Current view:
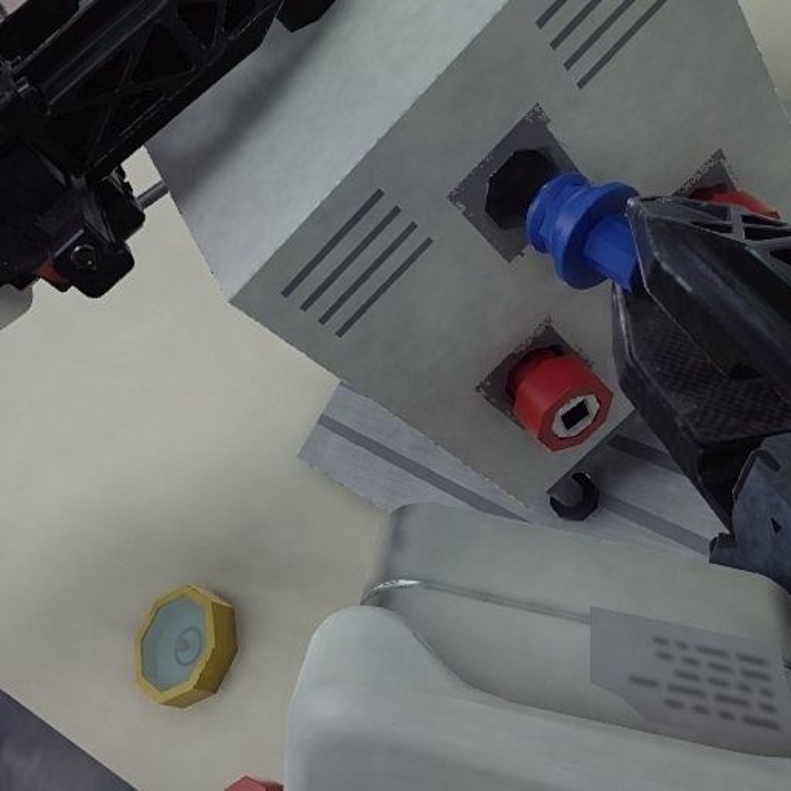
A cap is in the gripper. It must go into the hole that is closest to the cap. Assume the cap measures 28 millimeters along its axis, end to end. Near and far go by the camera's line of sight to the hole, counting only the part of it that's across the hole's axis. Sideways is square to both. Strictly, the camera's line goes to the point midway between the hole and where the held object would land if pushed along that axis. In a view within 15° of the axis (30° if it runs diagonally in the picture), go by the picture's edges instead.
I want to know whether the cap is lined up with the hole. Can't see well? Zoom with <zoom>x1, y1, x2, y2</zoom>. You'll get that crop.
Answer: <zoom>450, 80, 670, 300</zoom>
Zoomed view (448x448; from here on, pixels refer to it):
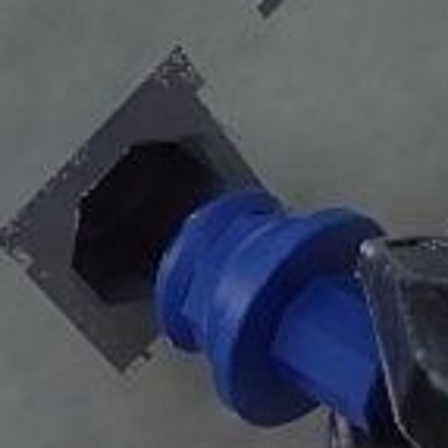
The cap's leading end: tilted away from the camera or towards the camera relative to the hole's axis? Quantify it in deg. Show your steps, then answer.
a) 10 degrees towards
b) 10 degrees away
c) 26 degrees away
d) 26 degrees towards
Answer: If it were straight, the cap would be seen about 43° from end-on
It's seen about 53° from end-on
Its rear end leans 53 - 43 = 10° away from the camera, so its leading end points towards the camera
So: a
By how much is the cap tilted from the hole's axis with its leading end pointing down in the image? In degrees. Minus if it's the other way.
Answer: 6
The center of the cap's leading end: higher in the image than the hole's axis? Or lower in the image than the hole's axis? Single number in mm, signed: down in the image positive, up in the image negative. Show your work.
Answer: Leading end at (207, 262), hole at (152, 227)
Gap along the axis ≈ 10.7 mm
Pushed straight in, it lands at (155, 220)
Its miss has a component of 6.8 px up in the image
Scale that way ≈ 9.48 px/mm
Offset = 6.8 / 9.48 = 0.7 mm
So: -0.7
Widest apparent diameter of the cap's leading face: 169 px
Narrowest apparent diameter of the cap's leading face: 97 px
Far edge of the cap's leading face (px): (243, 293)
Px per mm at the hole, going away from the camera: 6.8
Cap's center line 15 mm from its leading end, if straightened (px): (288, 327)
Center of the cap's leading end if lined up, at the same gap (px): (204, 269)
